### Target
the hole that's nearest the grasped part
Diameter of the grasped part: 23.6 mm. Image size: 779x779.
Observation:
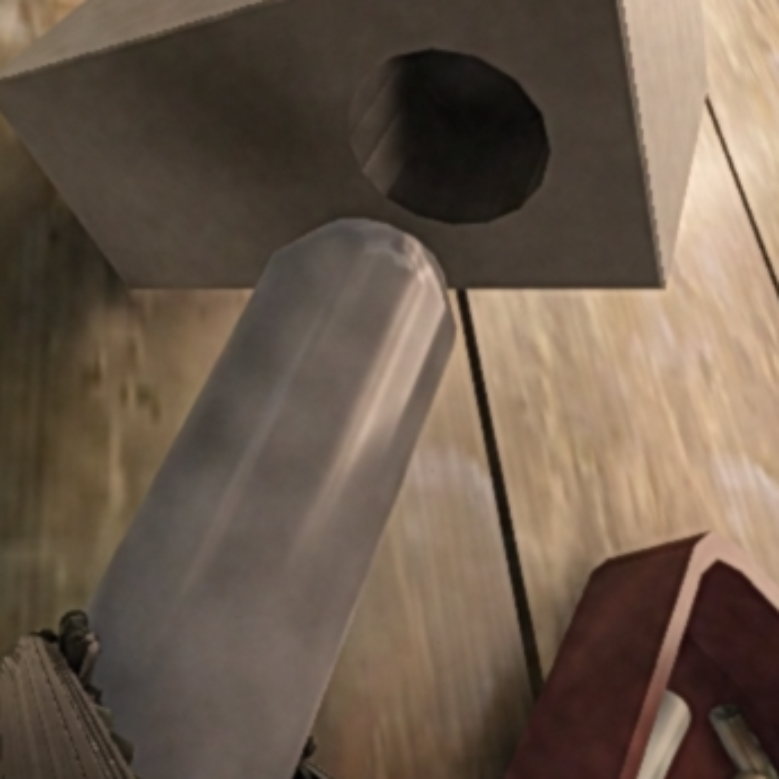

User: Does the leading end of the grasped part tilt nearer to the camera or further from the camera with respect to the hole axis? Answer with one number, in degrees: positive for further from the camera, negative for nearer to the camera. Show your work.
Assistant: If it were straight, the grasped part would be seen about 48° from end-on
It's seen about 58° from end-on
Its back end leans 58 - 48 = 10° further from the camera, so its leading end points nearer to the camera
Final answer: -10
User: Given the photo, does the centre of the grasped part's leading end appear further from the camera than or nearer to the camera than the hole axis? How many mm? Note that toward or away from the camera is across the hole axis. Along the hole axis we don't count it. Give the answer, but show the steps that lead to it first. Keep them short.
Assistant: Leading end at [382, 254], hole at [443, 144]
Gap along the axis ≈ 12.7 mm
Pushed straight in, it lands at [416, 190]
Its miss has a component of 53.1 px further from the camera
Scale that way ≈ 6.19 px/mm
Offset = 53.1 / 6.19 = 8.6 mm
Final answer: 8.6 mm further
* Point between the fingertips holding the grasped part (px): [127, 746]
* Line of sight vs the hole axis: 39°
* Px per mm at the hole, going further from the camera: 6.7
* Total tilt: 11°
